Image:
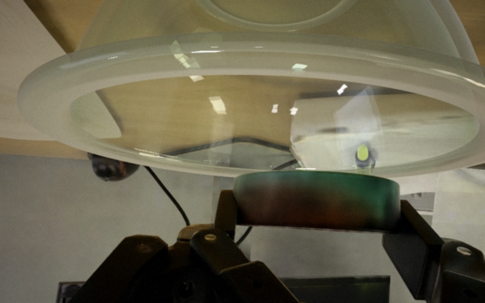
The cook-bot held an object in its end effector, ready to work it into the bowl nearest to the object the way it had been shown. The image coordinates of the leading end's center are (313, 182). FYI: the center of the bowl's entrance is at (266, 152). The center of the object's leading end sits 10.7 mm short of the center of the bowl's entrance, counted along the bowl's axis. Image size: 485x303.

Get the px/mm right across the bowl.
2.5
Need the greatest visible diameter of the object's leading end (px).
166 px
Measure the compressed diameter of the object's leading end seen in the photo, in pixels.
21 px
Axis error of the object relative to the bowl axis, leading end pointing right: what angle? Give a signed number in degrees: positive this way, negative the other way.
0
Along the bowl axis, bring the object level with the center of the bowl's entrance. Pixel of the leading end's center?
(314, 157)
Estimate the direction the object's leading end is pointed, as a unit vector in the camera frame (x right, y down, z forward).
[0.06, -0.98, 0.20]
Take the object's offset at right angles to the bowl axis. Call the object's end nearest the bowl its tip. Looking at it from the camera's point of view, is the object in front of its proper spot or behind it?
behind
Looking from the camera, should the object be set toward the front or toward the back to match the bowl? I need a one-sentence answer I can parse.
It should be set toward the front.
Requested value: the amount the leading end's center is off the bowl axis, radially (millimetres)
21 mm
